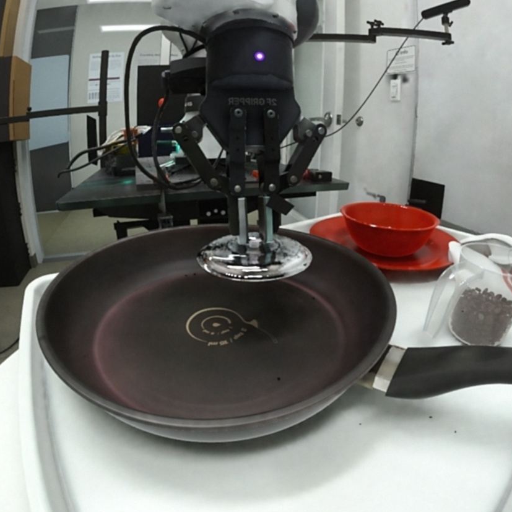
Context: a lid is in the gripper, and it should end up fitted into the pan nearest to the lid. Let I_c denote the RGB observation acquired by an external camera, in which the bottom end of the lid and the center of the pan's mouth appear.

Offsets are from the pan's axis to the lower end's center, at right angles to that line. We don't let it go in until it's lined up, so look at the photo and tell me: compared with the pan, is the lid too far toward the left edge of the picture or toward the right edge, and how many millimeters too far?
Toward the right edge, 36.2 mm
